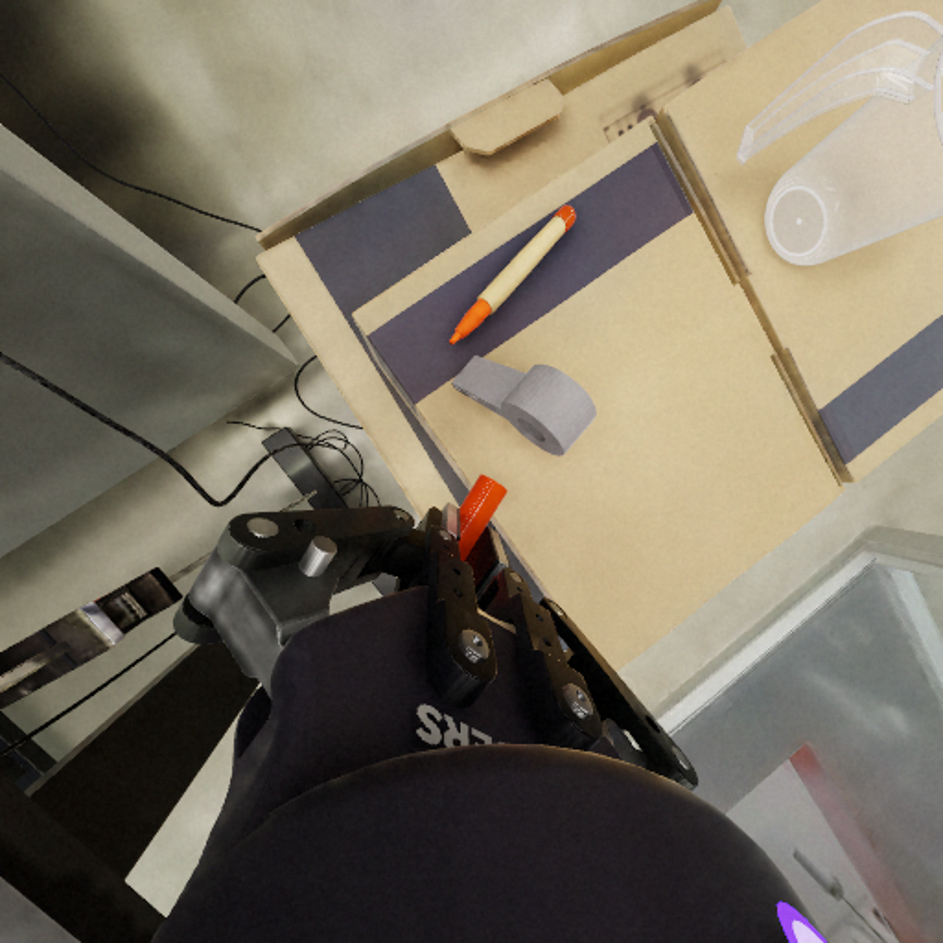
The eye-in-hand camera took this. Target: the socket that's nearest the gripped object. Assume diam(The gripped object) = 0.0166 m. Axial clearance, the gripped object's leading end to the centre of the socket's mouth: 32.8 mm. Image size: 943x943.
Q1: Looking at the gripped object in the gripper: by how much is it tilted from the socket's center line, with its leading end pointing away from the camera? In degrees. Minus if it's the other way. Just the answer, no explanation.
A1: 2

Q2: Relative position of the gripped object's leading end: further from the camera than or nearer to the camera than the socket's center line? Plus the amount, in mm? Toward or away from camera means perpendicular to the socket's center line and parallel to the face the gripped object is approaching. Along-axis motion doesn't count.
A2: Hard to tell from this view: probably between 8.0 mm nearer and 8.0 mm further. I'd look again from closer, or from another side.

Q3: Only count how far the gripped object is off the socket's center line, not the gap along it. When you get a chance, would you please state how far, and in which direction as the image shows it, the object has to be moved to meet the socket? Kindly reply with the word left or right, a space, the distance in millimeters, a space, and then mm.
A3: left 3.1 mm

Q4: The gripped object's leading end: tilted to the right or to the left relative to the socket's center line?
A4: Left

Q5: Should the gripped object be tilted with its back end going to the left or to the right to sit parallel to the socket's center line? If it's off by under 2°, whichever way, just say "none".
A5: Left
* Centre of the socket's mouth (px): (531, 430)
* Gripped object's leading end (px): (494, 482)
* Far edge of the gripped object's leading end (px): (493, 483)
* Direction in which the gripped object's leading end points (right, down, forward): [0.53, -0.84, 0.09]
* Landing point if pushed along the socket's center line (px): (535, 434)
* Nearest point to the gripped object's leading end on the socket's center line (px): (489, 478)
